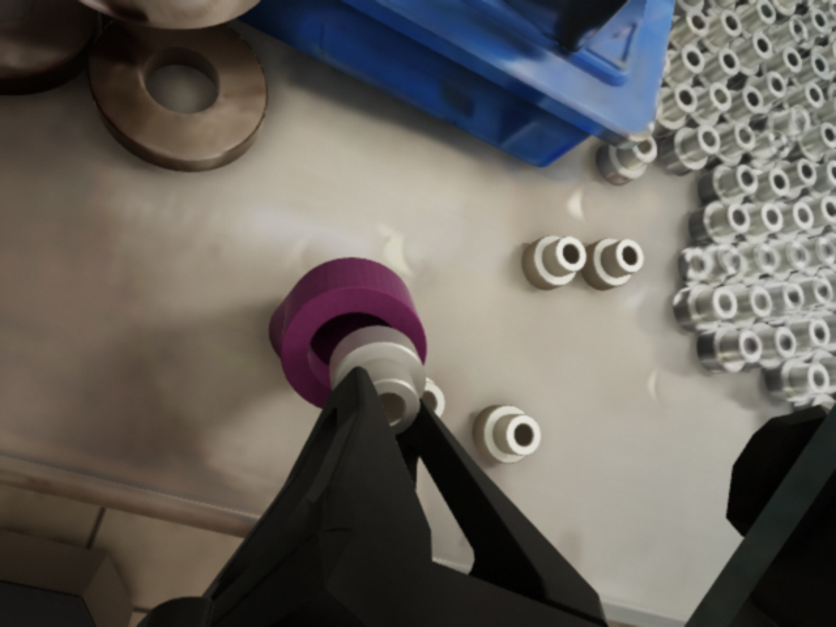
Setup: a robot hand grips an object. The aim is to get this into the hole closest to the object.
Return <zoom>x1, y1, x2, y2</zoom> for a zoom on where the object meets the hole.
<zoom>230, 280, 420, 470</zoom>
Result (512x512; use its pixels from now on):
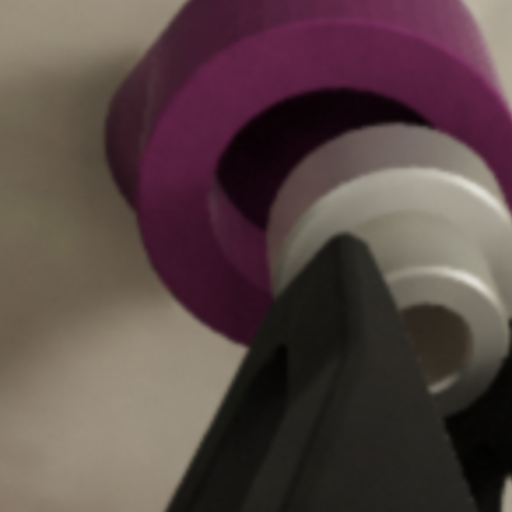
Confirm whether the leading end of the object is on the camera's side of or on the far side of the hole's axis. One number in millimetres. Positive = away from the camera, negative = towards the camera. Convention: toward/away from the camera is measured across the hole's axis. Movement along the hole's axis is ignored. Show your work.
Leading end at (388,233), hole at (336,201)
Gap along the axis ≈ 10.7 mm
Pushed straight in, it lands at (381,191)
Its miss has a component of 3.4 px towards the camera
Scale that way ≈ 6.82 px/mm
Offset = 3.4 / 6.82 = 0.5 mm
Answer: -0.5
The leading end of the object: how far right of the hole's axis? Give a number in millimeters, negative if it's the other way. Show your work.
Leading end at (388,233), hole at (336,201)
Gap along the axis ≈ 10.7 mm
Pushed straight in, it lands at (381,191)
Its miss has a component of 45.5 px right
Scale that way ≈ 7.85 px/mm
Offset = 45.5 / 7.85 = 5.8 mm
Answer: 5.8
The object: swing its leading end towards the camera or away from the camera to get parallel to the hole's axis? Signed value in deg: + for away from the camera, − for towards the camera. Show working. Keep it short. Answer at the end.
Leading end at (388,233)
20 mm back along its center line: (412,320)
If it were straight, that would be at (403,325)
The difference has a component of 3.8 px towards the camera
At about 7.6 px/mm, that's 3.8 / 7.6 = 0.5 mm
Its rear end leans asin(0.5 / 20) = 1° that way, so its leading end points away from the camera
Answer: -1
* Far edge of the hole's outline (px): (351,305)
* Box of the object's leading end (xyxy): [267, 124, 505, 336]
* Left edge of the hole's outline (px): (210,219)
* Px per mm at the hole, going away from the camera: 6.8
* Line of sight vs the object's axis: 30°
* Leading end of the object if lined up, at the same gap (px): (341,244)
